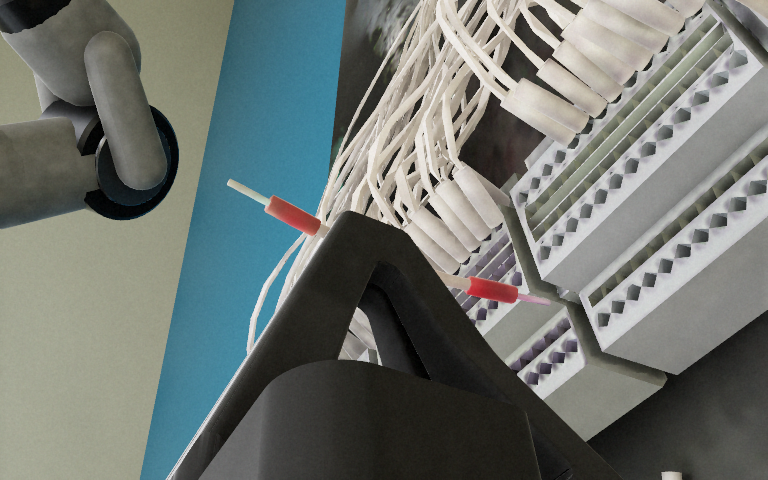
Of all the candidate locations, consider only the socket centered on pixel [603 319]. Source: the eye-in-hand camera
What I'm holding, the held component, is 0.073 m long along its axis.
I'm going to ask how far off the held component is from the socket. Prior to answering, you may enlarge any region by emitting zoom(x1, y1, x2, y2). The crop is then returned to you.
zoom(420, 150, 740, 470)
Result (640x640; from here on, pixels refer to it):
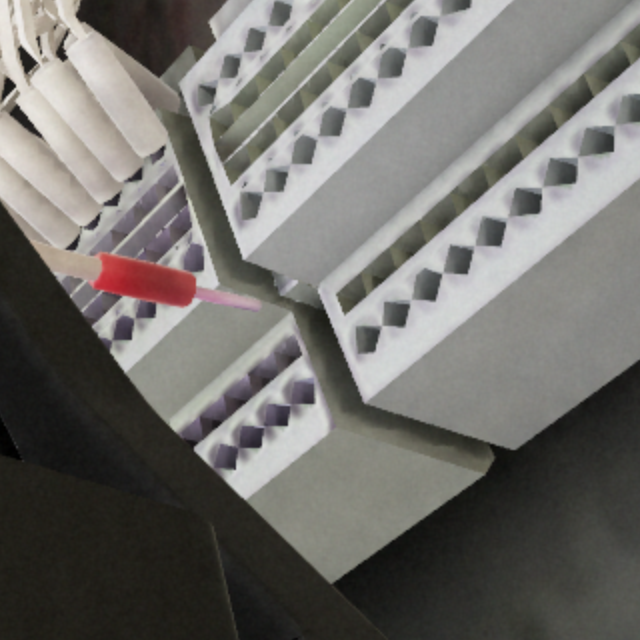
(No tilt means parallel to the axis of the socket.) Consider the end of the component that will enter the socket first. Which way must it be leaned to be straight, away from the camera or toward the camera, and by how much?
Away from the camera, 5.2°
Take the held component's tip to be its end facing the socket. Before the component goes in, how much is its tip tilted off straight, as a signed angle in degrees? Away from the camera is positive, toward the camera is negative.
-5.2°
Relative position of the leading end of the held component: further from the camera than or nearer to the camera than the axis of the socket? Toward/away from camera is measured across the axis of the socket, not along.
Nearer
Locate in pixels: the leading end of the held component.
(258, 307)
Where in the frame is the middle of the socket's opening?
(366, 339)
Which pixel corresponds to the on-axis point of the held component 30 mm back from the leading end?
(21, 219)
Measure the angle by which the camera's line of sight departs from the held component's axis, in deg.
55.7°
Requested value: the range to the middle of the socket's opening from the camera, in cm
18.3 cm
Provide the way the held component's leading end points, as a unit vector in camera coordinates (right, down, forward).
[0.88, 0.33, 0.35]
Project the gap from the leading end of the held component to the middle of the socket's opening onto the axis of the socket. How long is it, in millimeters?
22 mm
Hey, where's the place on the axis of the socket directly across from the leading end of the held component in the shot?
(223, 290)
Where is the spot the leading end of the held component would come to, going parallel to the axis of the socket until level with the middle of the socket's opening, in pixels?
(405, 357)
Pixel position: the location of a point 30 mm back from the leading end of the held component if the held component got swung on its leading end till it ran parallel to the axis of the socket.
(31, 229)
